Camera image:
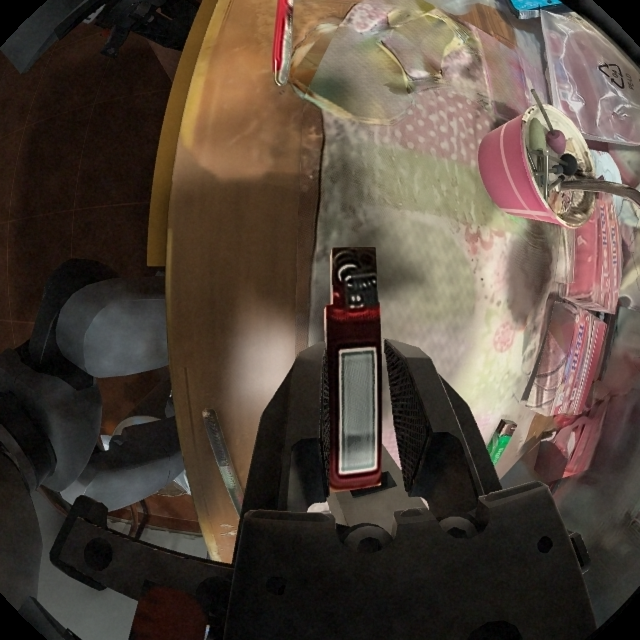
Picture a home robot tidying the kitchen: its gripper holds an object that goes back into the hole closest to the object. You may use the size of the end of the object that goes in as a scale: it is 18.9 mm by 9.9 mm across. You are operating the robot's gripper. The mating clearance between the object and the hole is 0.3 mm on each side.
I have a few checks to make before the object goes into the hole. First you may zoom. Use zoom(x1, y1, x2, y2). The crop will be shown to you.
zoom(140, 200, 480, 540)
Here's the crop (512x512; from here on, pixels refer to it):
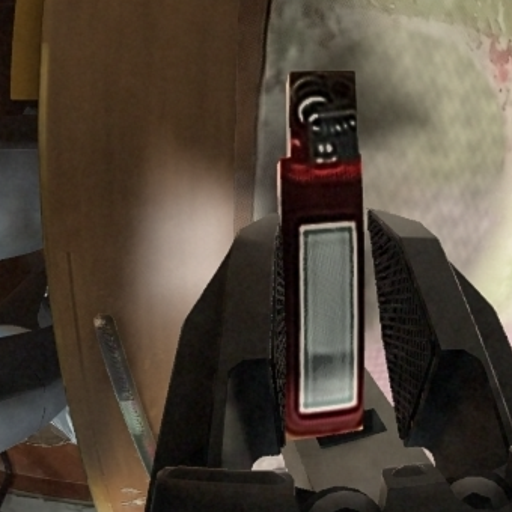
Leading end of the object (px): (321, 430)
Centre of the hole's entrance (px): (348, 428)
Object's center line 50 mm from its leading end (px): (317, 230)
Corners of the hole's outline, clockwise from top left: (310, 424), (373, 407), (388, 430), (320, 449)
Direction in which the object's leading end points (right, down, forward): [0.03, 0.99, -0.12]
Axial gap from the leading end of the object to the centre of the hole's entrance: 0.0109 m
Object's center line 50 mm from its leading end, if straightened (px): (314, 246)
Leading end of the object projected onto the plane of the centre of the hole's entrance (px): (322, 458)
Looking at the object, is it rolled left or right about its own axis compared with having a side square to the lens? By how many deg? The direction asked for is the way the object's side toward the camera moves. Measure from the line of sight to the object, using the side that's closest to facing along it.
Right, 10°
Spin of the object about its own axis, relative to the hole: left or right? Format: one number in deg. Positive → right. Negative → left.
-7
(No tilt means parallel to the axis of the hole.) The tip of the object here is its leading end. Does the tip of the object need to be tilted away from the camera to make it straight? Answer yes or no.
yes
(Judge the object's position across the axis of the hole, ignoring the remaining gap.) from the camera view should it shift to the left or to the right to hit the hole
to the right
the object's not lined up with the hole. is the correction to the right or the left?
to the right
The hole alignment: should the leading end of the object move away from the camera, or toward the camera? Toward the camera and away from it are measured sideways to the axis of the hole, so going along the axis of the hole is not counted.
Away
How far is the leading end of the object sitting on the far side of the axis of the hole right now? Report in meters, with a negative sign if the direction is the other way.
-0.0112
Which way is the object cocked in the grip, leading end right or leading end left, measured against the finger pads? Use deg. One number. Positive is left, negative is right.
0
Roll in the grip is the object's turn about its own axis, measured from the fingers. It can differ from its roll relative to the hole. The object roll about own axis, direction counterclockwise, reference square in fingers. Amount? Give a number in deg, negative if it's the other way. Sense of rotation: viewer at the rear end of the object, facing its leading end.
7
